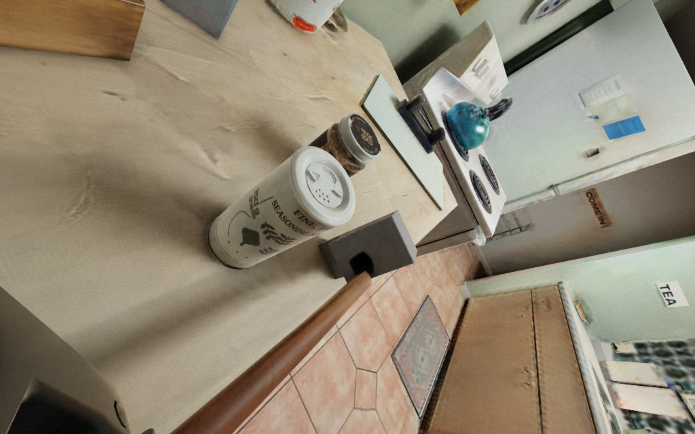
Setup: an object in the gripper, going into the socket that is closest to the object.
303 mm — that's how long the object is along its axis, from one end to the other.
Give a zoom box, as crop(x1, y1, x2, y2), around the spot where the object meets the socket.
crop(310, 240, 410, 340)
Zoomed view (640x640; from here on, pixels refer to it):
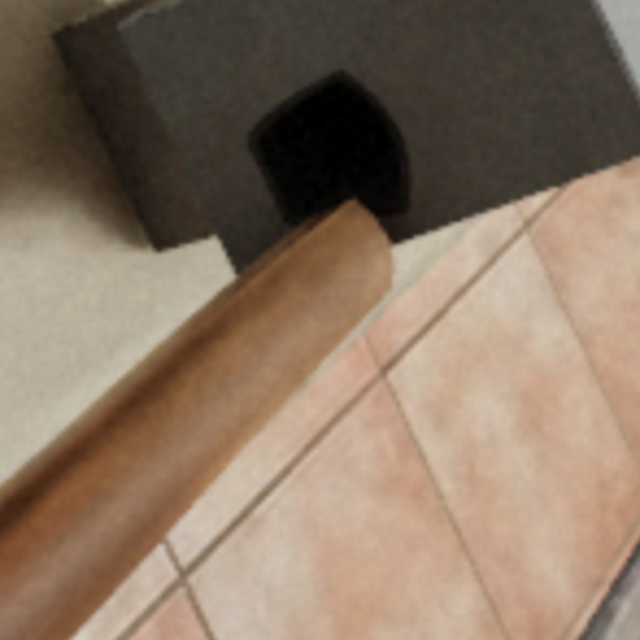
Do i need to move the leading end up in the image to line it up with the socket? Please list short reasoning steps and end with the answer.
Leading end at (347, 248), socket at (331, 157)
Gap along the axis ≈ 2.9 mm
Pushed straight in, it lands at (353, 239)
Its miss has a component of 80.0 px down in the image
Scale that way ≈ 7.21 px/mm
Offset = 80.0 / 7.21 = 11.1 mm
=> Yes
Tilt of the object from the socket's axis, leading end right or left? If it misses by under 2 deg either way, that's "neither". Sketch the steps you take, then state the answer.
Leading end at (347, 248)
50 mm back along its center line: (138, 442)
If it were straight, that would be at (219, 433)
The difference has a component of 85.5 px left
At about 9.16 px/mm, that's 85.5 / 9.16 = 9.3 mm
Its tail end leans asin(9.3 / 50) = 11° that way, so its leading end points right
=> Right
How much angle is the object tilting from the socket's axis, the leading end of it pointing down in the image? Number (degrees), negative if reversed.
-4
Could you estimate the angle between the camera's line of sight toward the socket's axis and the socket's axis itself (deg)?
25 deg
